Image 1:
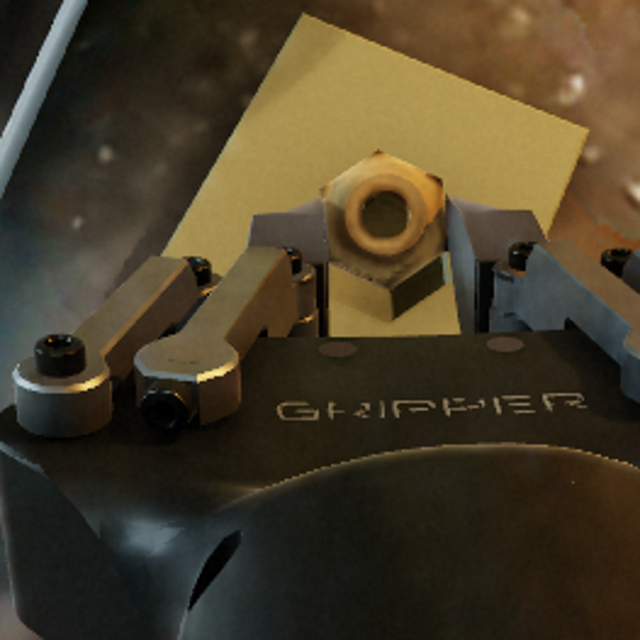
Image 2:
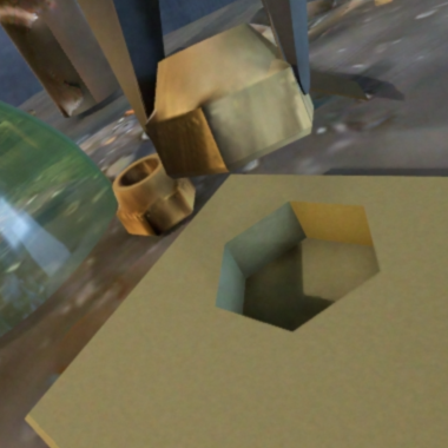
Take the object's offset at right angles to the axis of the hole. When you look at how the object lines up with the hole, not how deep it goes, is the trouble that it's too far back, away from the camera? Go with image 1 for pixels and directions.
No

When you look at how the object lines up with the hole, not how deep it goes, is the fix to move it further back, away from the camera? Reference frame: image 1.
Yes

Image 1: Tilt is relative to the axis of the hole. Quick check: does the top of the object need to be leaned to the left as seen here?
Yes.

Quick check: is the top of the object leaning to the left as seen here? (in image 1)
No.

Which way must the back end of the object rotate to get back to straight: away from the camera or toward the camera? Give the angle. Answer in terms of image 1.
Away from the camera, 14°
